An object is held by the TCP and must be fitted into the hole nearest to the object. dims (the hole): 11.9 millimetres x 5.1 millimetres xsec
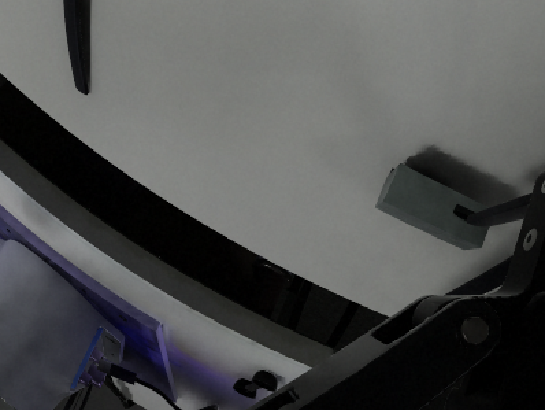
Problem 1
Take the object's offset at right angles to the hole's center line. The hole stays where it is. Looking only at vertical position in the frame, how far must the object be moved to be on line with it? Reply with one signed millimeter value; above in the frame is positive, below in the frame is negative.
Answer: +3.9 mm

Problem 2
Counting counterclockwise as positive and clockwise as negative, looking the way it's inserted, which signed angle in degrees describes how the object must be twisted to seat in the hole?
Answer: -16.3°

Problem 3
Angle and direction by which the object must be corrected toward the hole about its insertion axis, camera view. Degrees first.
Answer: 16.3° clockwise

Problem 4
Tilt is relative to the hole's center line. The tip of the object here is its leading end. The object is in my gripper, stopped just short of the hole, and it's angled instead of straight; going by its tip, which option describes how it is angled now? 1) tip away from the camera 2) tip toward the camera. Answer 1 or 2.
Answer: 2
